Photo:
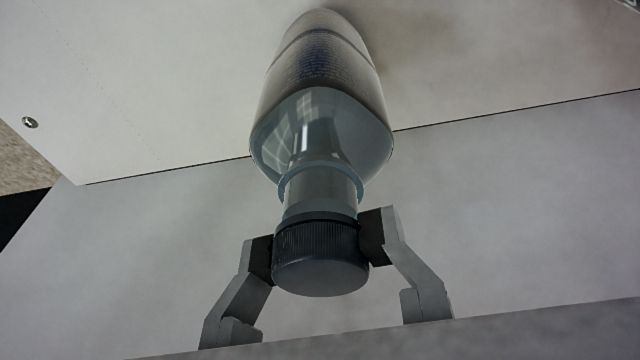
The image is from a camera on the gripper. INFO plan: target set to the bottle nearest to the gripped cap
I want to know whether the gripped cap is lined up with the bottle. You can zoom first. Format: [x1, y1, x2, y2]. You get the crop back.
[260, 160, 420, 320]
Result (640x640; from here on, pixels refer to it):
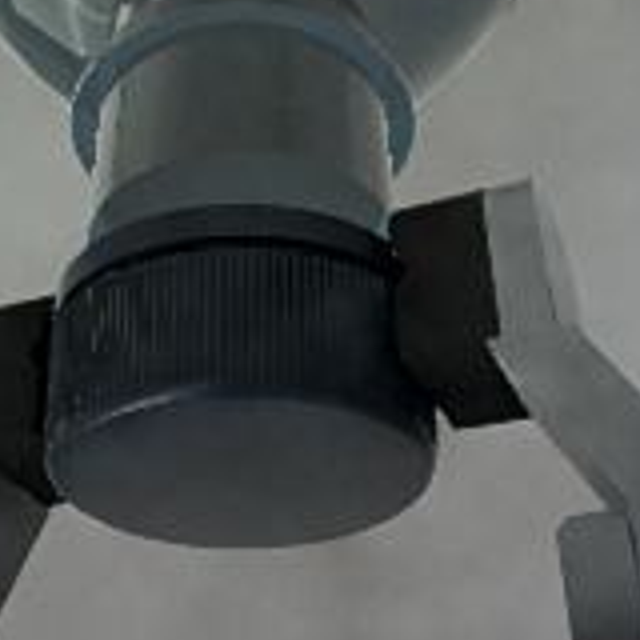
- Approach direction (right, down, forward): [0.00, -0.72, 0.70]
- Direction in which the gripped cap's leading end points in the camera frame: [0.00, -0.77, 0.64]
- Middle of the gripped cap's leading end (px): (241, 308)
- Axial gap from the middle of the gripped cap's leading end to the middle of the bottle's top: 4 mm
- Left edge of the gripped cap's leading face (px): (57, 308)
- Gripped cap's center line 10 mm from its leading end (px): (241, 396)
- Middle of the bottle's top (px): (242, 252)
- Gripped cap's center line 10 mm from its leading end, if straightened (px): (241, 392)
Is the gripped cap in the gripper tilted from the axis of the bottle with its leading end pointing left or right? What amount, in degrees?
Left, 0.1 degrees
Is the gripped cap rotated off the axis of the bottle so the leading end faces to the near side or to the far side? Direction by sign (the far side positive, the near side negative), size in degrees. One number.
-4.3
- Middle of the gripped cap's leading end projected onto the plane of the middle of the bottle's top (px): (242, 281)
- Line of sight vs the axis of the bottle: 53.4 degrees
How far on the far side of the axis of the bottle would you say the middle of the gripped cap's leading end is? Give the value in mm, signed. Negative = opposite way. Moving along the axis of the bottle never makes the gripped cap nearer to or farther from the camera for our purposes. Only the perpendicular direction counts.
5
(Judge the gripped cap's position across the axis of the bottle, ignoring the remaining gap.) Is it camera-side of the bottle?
No.
